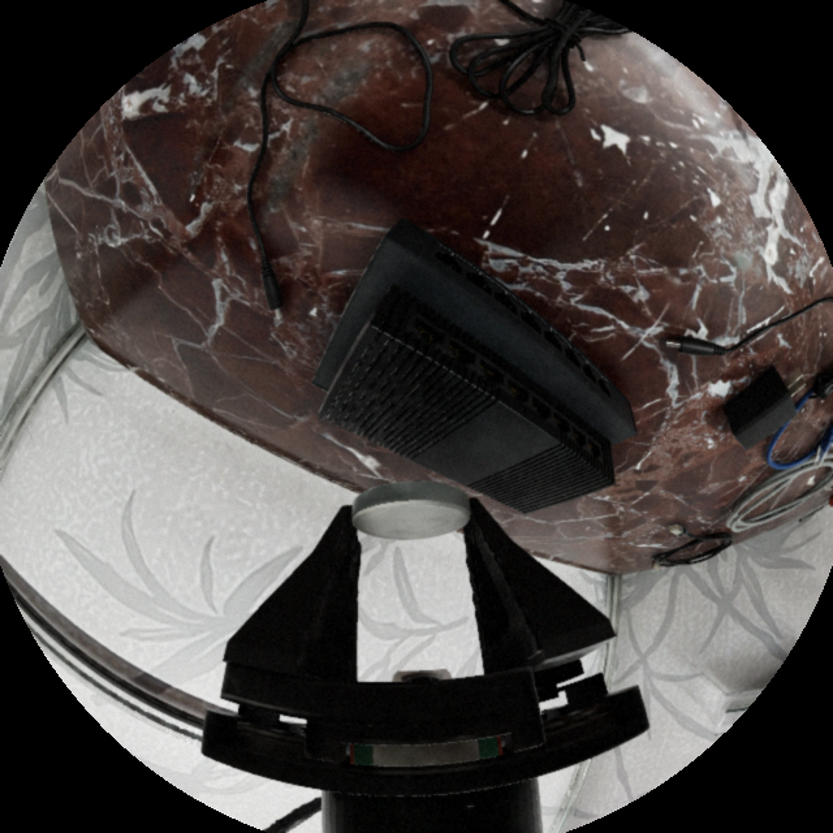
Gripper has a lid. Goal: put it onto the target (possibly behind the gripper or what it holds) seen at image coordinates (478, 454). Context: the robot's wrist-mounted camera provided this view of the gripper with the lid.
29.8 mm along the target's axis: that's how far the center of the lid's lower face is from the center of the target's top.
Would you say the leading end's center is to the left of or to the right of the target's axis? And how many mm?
Left, 24.5 mm
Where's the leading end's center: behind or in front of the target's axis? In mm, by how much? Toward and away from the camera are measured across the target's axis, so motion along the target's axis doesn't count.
Behind, 1.3 mm
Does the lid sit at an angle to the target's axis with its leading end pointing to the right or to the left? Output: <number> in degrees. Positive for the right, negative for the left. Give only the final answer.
-16
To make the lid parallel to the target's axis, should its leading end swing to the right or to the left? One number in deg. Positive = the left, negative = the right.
-16
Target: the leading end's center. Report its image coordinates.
(410, 505)
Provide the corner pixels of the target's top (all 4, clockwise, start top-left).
(369, 321), (616, 483), (525, 514), (316, 415)
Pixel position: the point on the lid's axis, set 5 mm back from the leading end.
(411, 517)
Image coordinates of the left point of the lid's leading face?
(353, 507)
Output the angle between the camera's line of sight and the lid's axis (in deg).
68 degrees
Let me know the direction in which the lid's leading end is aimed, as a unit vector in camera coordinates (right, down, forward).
[-0.06, -0.78, 0.62]
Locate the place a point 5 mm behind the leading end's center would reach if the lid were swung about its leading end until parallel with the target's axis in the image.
(408, 516)
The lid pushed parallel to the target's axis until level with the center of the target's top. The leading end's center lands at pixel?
(425, 446)
